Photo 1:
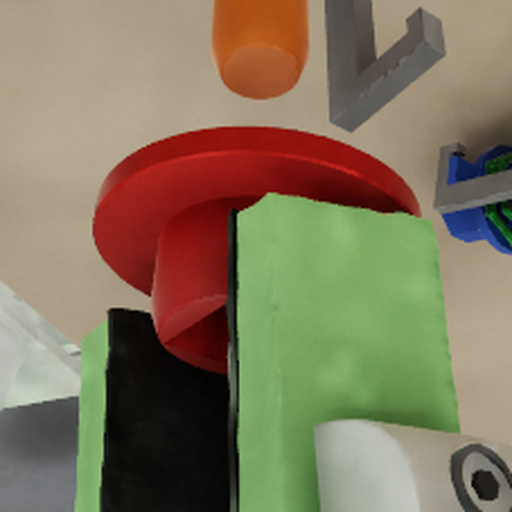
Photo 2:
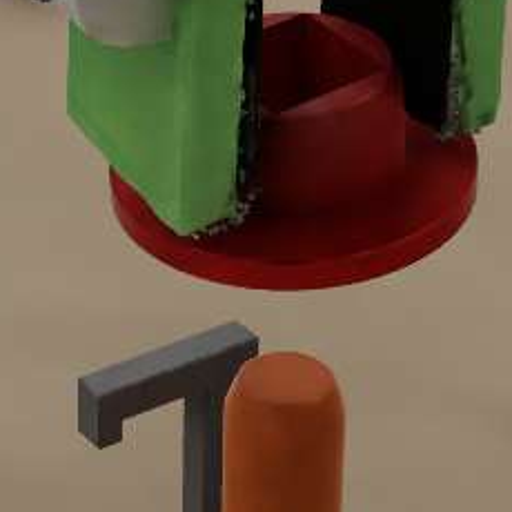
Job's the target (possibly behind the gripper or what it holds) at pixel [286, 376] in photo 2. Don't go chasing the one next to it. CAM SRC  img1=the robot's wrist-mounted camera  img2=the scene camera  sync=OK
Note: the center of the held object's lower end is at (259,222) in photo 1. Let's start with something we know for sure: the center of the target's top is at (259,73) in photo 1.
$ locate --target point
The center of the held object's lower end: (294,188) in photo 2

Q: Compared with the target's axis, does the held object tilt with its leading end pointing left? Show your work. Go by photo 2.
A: Leading end at (294,188)
10 mm back along its center line: (291,110)
If it were straight, that would be at (297,109)
The difference has a component of 5.2 px left
At about 9.31 px/mm, that's 5.2 / 9.31 = 0.6 mm
Its rear end leans asin(0.6 / 10) = 3° that way, so its leading end points right
Final answer: no
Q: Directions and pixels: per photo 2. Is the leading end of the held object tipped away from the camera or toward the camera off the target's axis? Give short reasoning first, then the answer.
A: If it were straight, the held object would be seen about 59° from end-on
It's seen about 57° from end-on
Its rear end leans 59 - 57 = 2° toward the camera, so its leading end points away from the camera
Final answer: away
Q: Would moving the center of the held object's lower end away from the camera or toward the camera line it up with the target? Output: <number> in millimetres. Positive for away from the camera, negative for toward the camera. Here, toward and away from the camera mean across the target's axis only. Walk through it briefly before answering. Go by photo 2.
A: Photo 2: leading end at (294,188), target at (286,376)
Photo 1: leading end at (259,222), target at (259,73)
Let g be the gap along the axis, d the offset away from photo 2's camera, and s the offset to the right in photo 2
s ≈ 0.2 mm
In photo 2 it looks 20.5 mm out along the axis: 0.82 g + 0.57 d = 20.5
In photo 1 it looks 18.3 mm out along the axis: 0.72 g - 0.66 d - 0.22 s = 18.3
Solving: g = 25.2 mm, d = -0.3 mm
Final answer: 0.3
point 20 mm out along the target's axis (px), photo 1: (257,188)
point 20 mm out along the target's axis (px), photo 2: (291,226)
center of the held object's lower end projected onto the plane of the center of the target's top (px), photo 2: (288,378)
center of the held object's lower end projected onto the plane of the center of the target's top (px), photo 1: (261,74)
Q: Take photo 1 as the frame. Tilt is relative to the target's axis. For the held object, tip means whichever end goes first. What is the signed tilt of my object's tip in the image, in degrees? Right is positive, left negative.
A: 2°
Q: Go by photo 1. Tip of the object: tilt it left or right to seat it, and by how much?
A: Left by 2°
